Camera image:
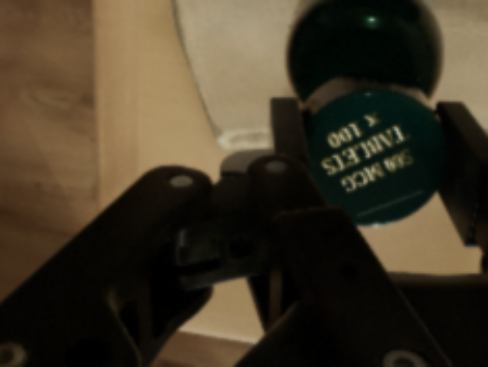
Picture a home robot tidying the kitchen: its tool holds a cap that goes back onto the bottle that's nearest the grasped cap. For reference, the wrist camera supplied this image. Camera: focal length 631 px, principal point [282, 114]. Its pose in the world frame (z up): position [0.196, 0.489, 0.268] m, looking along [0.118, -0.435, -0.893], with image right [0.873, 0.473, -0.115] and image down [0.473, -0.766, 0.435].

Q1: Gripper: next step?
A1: Swing the cap's back end 7 degrees left, pivoting on its leading end. Move the cap 10.4 mm toward the camera. Then slide it straight on.
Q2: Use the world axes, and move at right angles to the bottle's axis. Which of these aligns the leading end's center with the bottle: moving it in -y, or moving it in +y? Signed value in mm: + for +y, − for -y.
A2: 8.6
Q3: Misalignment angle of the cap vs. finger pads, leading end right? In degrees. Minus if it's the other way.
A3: 2
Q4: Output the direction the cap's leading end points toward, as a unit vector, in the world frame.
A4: [-0.09, -0.09, -0.99]
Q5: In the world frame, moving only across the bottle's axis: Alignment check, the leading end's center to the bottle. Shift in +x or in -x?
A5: -x
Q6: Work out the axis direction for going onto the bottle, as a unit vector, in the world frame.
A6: [0.00, 0.00, -1.00]
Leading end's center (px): [364, 138]
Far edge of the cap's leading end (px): [365, 201]
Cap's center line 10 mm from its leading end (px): [369, 155]
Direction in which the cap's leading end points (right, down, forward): [0.00, -0.40, 0.91]
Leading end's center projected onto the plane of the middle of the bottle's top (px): [364, 126]
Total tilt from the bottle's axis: 7 degrees
